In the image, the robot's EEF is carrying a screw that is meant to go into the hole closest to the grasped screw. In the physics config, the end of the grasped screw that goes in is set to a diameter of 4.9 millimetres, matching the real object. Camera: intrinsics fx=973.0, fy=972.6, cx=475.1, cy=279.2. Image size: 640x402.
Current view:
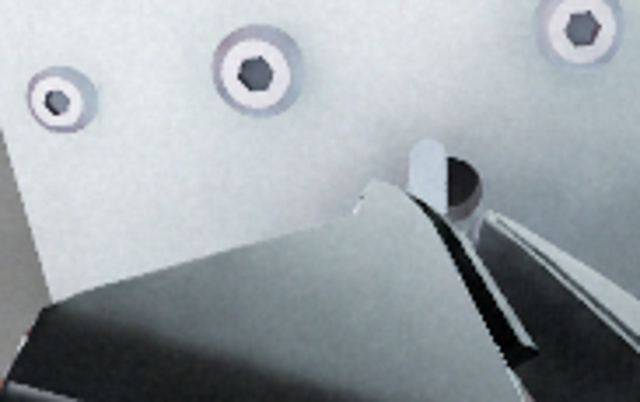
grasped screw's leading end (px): x=428, y=152
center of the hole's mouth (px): x=449, y=190
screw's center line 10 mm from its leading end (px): x=427, y=192
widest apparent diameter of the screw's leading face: 36 px
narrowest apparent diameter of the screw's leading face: 31 px
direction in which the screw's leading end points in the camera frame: [-0.02, -0.63, 0.78]
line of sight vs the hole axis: 14 deg
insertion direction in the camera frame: [-0.06, -0.33, 0.94]

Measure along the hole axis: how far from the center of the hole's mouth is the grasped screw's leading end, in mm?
Hard to tell from nearly end-on: probably 3 to 18 mm. A side view would help.
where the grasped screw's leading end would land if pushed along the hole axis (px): x=427, y=141

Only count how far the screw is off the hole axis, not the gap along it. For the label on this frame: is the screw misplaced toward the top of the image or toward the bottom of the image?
Top

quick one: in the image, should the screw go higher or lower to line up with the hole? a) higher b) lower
b

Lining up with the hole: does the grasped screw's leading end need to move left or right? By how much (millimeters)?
right, 3 mm

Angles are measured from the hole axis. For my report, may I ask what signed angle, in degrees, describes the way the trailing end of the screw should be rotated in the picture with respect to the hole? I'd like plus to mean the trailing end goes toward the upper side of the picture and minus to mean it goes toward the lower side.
+20°

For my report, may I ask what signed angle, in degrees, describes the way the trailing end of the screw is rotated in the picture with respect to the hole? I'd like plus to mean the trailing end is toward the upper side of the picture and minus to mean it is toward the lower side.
-20°
